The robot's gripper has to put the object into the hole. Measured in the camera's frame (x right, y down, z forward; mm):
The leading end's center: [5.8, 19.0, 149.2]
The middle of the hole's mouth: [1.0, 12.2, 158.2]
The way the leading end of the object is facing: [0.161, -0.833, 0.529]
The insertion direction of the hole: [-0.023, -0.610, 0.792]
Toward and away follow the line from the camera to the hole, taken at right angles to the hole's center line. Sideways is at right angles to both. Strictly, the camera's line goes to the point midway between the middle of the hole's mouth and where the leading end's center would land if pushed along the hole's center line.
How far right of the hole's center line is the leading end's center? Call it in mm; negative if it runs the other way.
+4.5
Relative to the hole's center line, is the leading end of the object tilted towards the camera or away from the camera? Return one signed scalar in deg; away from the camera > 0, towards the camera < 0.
-19
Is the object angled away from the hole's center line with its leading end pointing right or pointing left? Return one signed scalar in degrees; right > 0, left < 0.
+12
